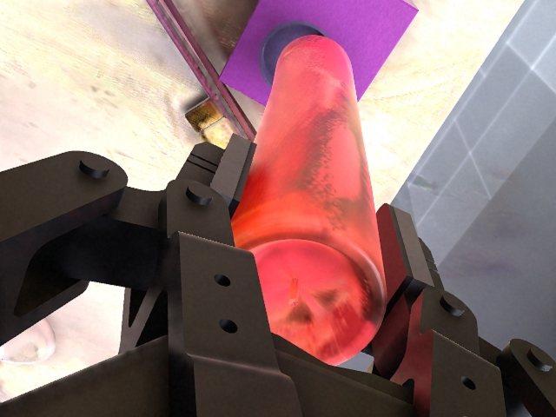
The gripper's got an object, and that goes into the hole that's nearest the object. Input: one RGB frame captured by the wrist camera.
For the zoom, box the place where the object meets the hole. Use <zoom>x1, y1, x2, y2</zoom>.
<zoom>190, 0, 460, 270</zoom>
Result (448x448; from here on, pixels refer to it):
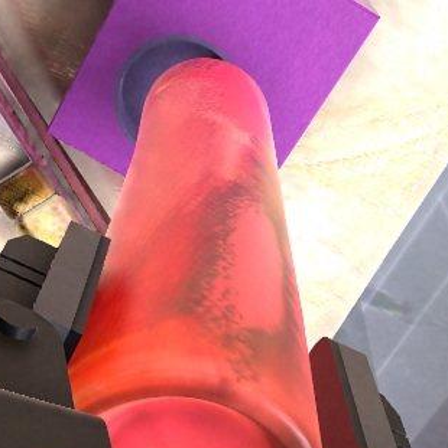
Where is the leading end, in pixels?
(205, 120)
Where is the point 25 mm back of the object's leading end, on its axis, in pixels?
(202, 144)
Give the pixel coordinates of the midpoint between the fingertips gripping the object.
(189, 352)
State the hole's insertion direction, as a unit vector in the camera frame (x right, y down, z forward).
[0.08, -0.48, 0.87]
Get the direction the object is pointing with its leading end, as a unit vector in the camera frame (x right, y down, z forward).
[0.09, -0.46, 0.88]
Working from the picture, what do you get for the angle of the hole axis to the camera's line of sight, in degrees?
14.9°
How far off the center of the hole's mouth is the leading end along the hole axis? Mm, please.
Can't tell exactly when looking along the axis: roughly 11 to 44 mm. A look from the side would help.
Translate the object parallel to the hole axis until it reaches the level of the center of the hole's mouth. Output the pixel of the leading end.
(207, 99)
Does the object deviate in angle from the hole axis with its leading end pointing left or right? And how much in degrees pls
Right, 0.3°
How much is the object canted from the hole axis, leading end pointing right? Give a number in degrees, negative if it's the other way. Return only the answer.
+0.3
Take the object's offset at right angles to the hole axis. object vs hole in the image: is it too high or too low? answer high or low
high
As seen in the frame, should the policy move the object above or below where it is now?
Below
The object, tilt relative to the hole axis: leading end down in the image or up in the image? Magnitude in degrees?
Down, 1.2°
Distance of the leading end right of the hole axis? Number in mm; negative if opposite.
+9
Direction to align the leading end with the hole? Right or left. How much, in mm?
Left, 9 mm
